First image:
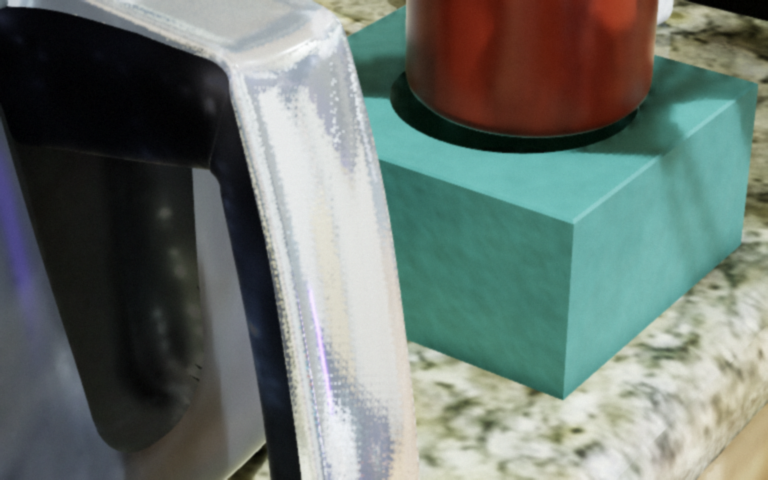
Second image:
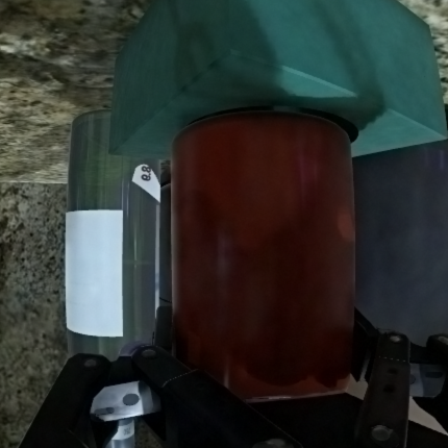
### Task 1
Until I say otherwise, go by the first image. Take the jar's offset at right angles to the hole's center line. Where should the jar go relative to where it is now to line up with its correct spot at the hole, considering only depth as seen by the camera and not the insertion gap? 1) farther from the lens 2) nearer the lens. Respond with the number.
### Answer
2
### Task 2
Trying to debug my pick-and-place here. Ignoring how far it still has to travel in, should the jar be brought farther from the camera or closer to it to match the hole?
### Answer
Closer
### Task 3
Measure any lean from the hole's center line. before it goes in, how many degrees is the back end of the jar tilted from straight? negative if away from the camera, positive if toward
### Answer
+1.6°
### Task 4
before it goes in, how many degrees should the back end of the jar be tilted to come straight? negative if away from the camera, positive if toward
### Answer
-1.6°
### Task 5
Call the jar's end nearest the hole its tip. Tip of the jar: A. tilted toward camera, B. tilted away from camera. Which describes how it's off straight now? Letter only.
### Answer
B
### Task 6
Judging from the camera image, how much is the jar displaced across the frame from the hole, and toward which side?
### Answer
3.8 mm toward the right
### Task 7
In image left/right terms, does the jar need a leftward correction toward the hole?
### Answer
Yes
